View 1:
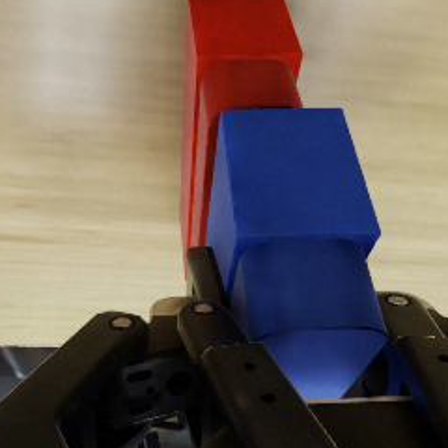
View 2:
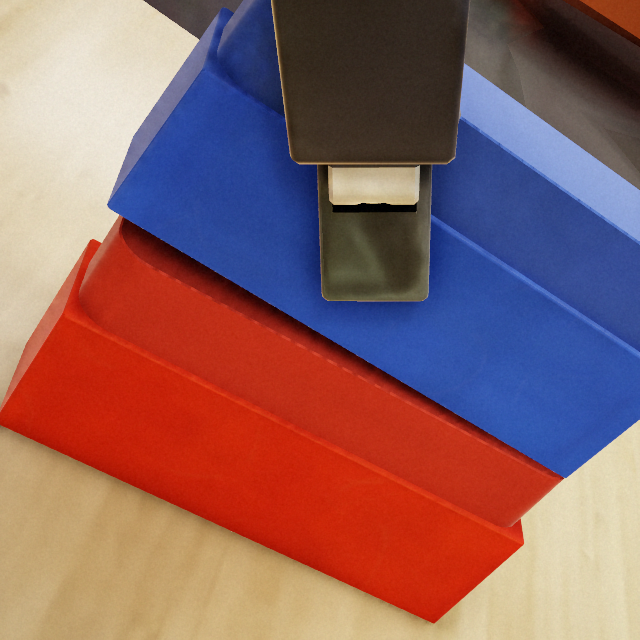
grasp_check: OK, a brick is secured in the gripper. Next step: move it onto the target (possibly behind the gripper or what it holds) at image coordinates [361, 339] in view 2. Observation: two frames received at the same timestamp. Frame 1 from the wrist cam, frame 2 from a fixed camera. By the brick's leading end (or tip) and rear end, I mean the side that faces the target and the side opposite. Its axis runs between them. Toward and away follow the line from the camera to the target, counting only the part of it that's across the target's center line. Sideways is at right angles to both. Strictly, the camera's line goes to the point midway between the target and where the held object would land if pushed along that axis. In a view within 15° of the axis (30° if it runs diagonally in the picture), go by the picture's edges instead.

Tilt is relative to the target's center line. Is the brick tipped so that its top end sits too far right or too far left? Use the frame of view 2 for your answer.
right

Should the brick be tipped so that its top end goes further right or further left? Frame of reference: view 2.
left

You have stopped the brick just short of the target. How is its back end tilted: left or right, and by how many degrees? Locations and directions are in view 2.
Right, 3°

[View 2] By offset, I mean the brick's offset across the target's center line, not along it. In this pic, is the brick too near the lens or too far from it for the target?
Too far

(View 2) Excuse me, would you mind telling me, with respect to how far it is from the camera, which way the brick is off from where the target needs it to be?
Too far from the camera

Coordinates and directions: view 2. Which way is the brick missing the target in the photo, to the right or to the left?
It's missing it to the left.

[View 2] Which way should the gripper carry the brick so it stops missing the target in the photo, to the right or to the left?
It should carry it to the right.
